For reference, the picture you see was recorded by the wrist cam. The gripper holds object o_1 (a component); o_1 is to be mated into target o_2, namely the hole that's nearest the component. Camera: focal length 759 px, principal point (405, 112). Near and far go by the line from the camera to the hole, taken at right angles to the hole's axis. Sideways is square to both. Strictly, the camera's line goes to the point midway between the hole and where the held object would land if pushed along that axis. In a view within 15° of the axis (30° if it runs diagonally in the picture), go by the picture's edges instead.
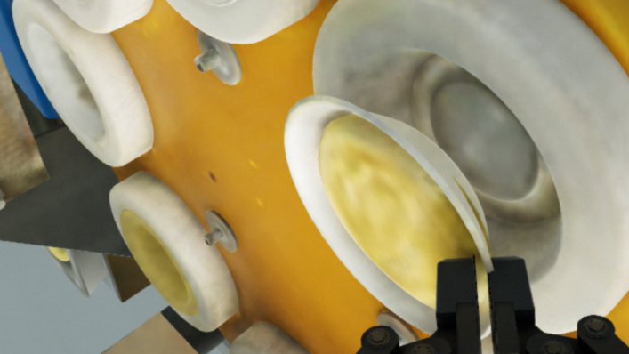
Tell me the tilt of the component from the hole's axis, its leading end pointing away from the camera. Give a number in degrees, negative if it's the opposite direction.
-3
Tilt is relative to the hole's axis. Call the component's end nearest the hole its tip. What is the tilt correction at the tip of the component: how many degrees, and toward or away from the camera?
3° away from the camera
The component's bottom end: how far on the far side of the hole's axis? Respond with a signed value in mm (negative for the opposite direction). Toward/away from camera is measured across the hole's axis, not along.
9.5
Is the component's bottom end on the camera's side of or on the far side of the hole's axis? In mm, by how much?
Far side, 9.5 mm
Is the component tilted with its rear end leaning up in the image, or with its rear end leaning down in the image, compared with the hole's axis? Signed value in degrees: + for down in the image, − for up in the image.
2
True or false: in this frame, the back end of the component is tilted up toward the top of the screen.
False
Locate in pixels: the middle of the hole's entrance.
(446, 173)
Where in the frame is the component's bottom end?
(419, 192)
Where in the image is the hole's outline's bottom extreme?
(531, 284)
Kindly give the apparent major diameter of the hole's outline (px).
277 px
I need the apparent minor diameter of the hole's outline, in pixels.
153 px
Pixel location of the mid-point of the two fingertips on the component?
(480, 262)
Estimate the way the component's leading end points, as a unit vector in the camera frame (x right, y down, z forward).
[0.69, -0.51, 0.52]
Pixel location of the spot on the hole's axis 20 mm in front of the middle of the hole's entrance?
(392, 214)
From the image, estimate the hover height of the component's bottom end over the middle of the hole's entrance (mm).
4.4 mm
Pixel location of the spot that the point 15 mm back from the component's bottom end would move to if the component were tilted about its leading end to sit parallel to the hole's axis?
(378, 223)
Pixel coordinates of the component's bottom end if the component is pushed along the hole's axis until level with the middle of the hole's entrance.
(430, 184)
